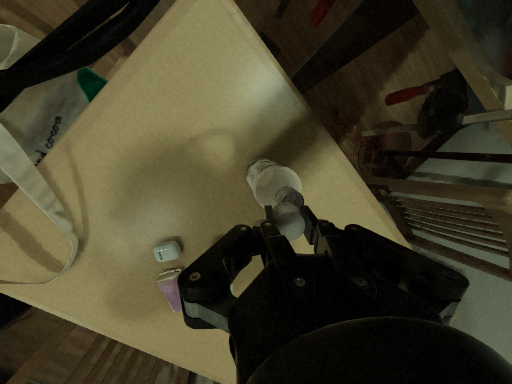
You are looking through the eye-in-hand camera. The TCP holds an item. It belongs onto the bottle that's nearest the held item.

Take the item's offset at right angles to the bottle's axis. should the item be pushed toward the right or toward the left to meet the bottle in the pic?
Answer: toward the right
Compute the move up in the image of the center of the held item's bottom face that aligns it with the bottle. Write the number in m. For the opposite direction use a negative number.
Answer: 0.013
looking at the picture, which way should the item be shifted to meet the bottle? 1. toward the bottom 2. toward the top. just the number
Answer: 2
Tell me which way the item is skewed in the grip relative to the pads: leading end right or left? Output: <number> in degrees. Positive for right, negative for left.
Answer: 0
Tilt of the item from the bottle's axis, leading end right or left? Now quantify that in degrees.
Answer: 8° right
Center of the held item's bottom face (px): (284, 216)
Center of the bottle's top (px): (293, 203)
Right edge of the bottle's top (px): (304, 202)
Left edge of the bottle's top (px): (281, 204)
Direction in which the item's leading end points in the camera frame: [-0.01, -0.25, 0.97]
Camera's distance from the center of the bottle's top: 17.9 cm
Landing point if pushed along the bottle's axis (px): (283, 215)
